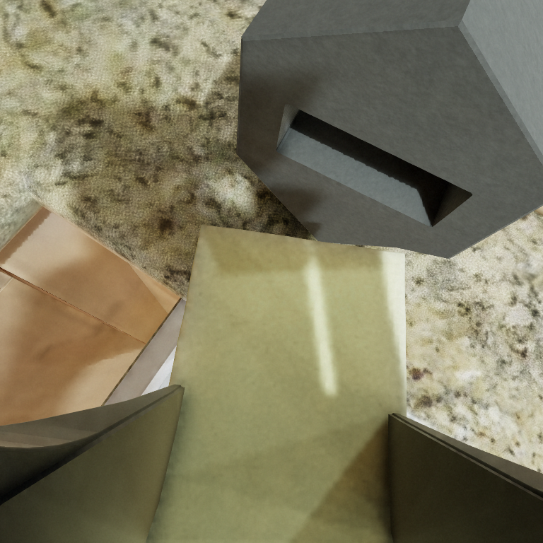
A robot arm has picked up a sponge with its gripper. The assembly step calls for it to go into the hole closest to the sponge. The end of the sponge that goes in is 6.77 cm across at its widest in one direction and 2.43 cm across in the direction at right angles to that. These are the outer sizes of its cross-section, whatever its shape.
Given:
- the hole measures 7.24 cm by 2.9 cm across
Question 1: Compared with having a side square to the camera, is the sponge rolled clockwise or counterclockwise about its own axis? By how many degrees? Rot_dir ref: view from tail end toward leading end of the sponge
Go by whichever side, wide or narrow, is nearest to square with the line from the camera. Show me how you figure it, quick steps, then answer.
Across its leading end, its midline runs from (204, 238) to (392, 265)
Square to the camera, that would run from (205, 242) to (395, 261)
So it's rolled about 6° clockwise
=> clockwise, 6°
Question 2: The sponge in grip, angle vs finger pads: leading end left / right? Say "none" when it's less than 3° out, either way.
none
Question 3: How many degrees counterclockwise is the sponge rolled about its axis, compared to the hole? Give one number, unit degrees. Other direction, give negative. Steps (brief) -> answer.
Across its leading end, its midline runs from (204, 238) to (392, 265)
Matched to the hole, that would run from (203, 236) to (390, 267)
So it's rolled about 3° counterclockwise
=> 3
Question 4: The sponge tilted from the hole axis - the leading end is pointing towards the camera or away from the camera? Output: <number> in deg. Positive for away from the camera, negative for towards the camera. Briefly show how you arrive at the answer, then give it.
If it were straight, the sponge would be seen about 68° from end-on
It's seen about 66° from end-on
Its tail end leans 68 - 66 = 2° towards the camera, so its leading end points away from the camera
=> 2
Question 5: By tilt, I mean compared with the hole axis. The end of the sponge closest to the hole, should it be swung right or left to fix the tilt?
It should be swung right.
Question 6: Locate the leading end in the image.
(299, 252)
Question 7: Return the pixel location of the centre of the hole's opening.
(364, 170)
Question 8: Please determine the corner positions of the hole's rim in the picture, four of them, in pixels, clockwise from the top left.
(285, 102), (474, 194), (431, 227), (275, 151)
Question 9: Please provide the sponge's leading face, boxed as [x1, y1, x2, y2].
[201, 222, 406, 277]
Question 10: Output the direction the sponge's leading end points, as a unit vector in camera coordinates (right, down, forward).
[0.12, -0.93, 0.36]
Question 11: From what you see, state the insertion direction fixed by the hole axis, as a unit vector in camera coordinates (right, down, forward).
[0.43, -0.85, 0.30]
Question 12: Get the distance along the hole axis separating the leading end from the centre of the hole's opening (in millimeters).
41.4 mm
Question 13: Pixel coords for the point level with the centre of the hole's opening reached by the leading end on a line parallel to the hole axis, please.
(343, 163)
